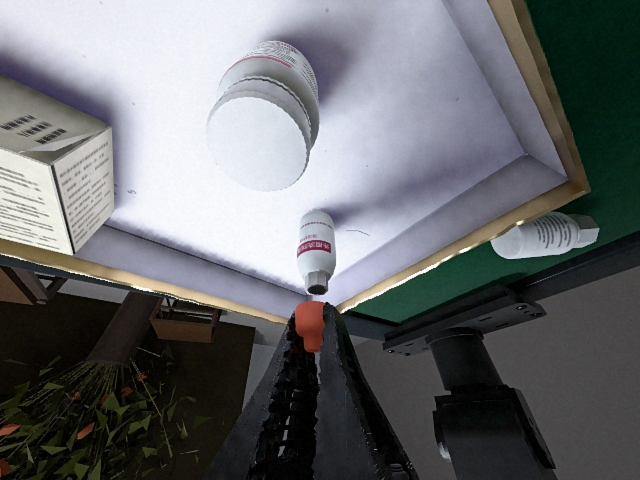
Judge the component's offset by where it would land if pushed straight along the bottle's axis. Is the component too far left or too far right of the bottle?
left
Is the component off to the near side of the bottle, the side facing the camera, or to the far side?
near
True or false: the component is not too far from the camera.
True
